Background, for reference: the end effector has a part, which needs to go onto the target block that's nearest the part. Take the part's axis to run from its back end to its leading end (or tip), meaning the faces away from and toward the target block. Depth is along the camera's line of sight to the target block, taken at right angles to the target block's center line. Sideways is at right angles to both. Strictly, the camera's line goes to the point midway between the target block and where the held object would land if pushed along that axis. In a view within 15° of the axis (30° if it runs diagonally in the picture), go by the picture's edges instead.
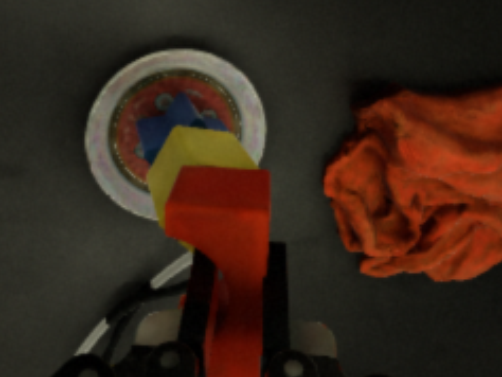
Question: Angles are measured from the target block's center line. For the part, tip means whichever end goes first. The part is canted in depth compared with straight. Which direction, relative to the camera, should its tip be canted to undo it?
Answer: Toward the camera
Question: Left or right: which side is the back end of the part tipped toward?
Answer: Left
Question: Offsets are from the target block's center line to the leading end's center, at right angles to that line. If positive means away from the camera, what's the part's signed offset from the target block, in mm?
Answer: +7.9 mm
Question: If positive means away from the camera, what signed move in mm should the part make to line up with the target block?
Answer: -7.9 mm
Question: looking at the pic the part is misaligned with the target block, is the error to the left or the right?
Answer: to the left
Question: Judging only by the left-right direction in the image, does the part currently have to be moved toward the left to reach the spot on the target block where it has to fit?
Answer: No
